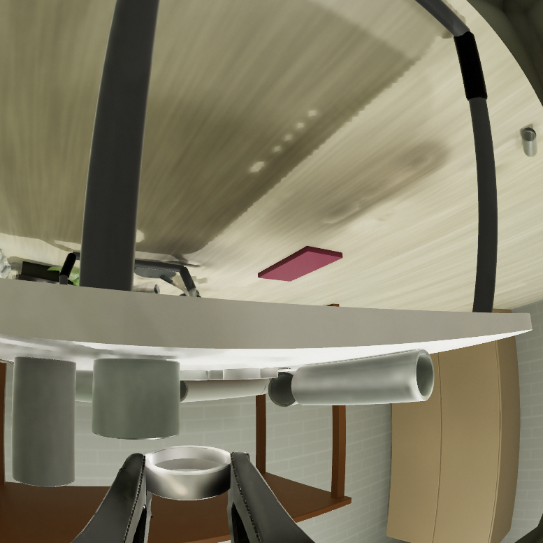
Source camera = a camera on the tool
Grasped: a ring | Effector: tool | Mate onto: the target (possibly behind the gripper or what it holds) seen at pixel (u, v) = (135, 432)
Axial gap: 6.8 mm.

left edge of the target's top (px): x=92, y=430
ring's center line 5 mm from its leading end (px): x=188, y=473
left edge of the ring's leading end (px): x=141, y=458
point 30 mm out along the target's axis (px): x=136, y=523
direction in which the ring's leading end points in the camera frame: [-0.01, -0.97, 0.23]
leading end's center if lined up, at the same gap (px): x=135, y=454
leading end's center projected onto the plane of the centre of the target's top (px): x=188, y=435

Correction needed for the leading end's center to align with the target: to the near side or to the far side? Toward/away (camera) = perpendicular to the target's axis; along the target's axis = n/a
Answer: far side

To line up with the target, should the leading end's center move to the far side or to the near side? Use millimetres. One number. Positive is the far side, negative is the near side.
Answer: +4.4

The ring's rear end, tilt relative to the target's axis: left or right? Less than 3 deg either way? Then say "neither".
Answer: neither

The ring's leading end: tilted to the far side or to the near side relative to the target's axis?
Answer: near side

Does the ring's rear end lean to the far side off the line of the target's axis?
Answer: yes

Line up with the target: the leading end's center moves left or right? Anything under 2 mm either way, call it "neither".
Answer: left

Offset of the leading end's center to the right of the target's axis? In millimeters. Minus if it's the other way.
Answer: +15.1
